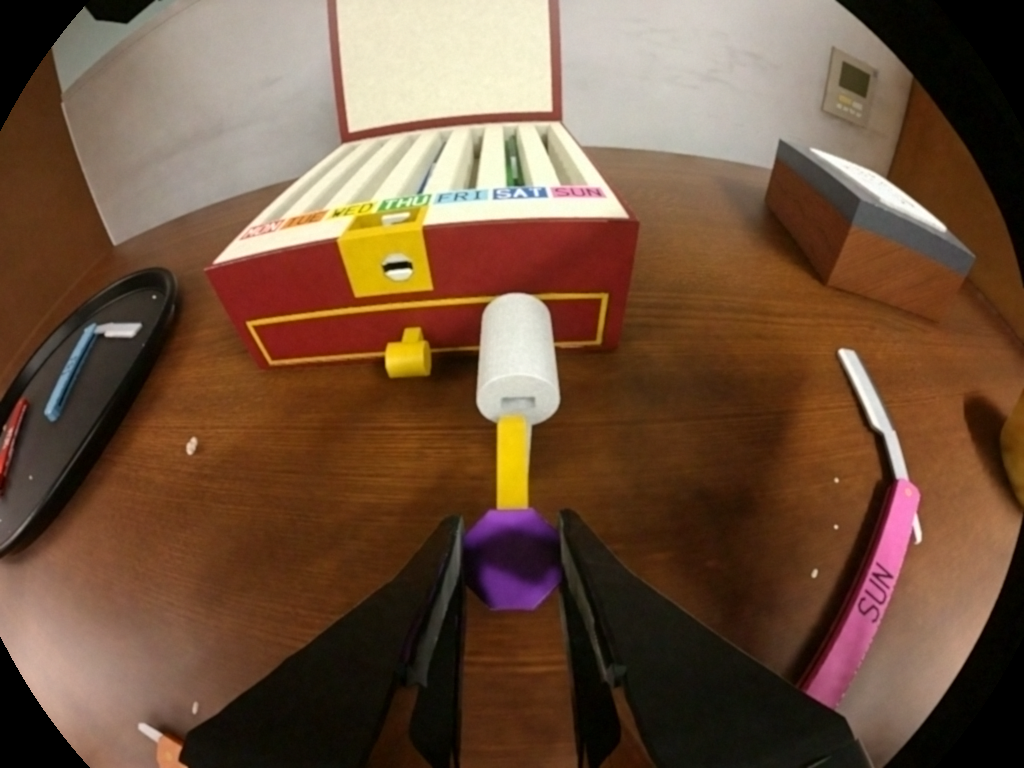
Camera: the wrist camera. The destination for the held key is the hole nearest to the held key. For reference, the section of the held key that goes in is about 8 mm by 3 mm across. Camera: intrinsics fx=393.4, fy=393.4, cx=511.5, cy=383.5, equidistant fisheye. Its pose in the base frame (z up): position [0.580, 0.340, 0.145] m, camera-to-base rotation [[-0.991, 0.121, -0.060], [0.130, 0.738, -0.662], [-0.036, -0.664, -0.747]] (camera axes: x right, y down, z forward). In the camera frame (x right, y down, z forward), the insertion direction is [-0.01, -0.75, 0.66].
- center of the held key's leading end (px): (511, 416)
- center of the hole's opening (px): (518, 402)
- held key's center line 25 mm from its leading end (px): (512, 501)
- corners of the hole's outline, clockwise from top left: (500, 397), (535, 396), (535, 407), (501, 408)
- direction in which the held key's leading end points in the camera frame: [-0.01, -0.88, 0.47]
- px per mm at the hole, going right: 3.4
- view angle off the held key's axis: 66°
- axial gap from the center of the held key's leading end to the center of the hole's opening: 4.9 mm
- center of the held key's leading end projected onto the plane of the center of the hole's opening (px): (511, 402)
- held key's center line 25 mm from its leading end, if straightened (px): (512, 494)
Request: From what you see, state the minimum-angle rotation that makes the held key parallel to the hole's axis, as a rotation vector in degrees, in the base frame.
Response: [13, -2, 0]
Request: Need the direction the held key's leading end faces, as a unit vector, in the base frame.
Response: [-0.13, -0.96, 0.23]
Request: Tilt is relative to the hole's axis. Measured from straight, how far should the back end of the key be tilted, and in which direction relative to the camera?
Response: 13°, toward the camera
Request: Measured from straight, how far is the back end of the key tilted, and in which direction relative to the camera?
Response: 13°, away from the camera
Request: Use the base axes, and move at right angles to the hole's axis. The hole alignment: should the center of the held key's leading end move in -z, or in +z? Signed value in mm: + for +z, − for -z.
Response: 0.0
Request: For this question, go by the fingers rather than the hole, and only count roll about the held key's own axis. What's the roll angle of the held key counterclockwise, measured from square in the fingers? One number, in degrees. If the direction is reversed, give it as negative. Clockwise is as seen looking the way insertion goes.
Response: 8
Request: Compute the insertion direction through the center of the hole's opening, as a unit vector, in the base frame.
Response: [-0.12, -0.99, 0.00]
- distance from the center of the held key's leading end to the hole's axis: 1.9 mm
